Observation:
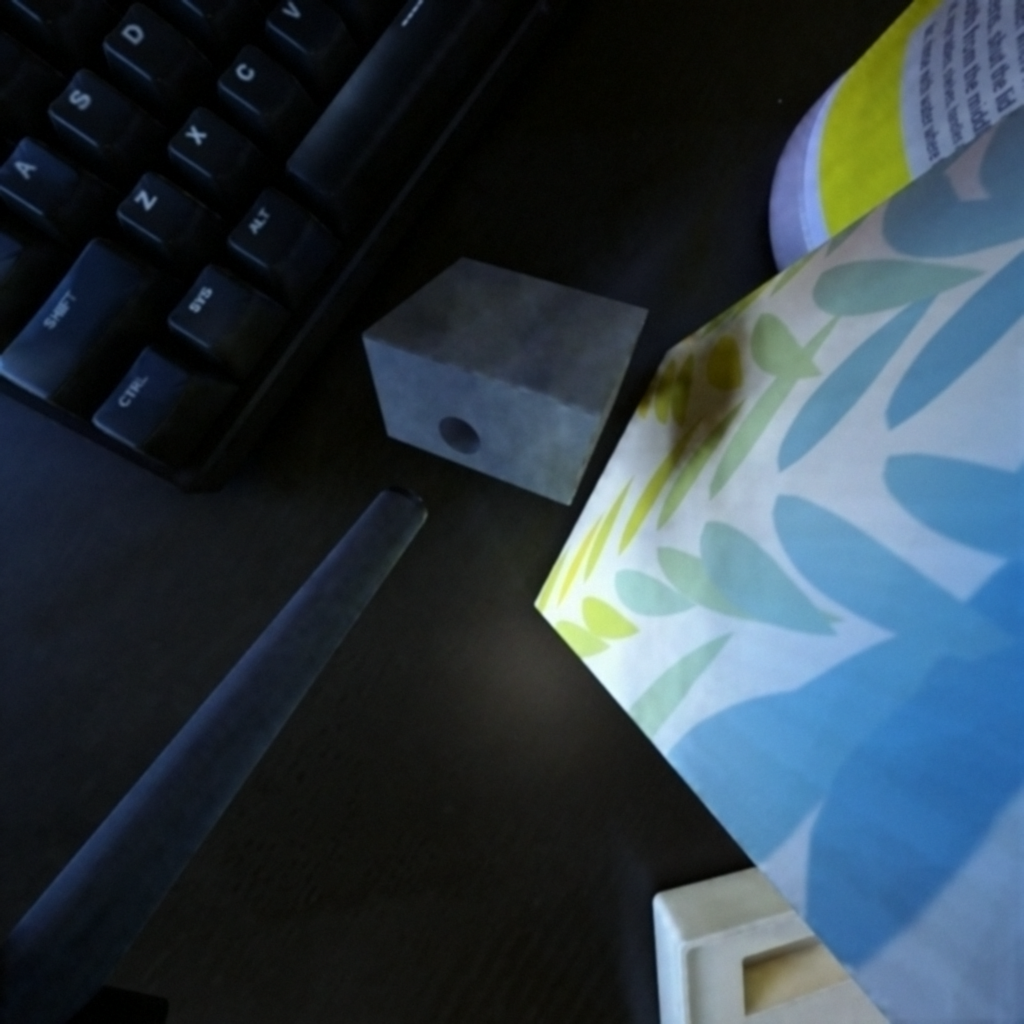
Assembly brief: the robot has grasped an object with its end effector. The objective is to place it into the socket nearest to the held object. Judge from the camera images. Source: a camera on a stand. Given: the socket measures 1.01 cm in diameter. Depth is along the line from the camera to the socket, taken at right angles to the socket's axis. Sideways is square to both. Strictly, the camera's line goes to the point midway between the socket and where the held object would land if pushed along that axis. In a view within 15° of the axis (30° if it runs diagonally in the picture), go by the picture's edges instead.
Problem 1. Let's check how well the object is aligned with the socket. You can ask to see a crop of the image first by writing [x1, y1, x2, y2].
[230, 350, 600, 720]
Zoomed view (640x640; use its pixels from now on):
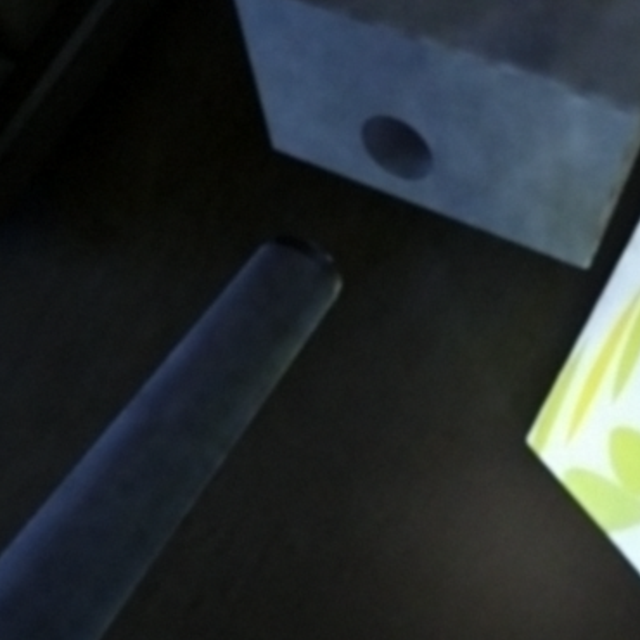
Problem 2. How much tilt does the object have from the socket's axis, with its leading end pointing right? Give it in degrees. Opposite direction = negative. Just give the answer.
0
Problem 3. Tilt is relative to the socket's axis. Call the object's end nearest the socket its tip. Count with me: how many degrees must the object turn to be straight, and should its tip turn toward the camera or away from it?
4 degrees, toward the camera.
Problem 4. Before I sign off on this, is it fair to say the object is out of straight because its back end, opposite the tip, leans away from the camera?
No
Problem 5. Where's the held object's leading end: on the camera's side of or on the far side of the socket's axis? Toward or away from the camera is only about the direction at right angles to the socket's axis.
camera's side
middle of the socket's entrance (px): [397, 149]
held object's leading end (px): [316, 250]
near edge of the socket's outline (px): [413, 128]
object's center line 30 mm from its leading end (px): [101, 532]
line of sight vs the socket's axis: 51 deg
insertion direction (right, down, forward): [0.40, -0.73, 0.55]
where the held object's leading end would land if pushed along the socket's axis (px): [411, 126]
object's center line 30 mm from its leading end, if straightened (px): [99, 533]
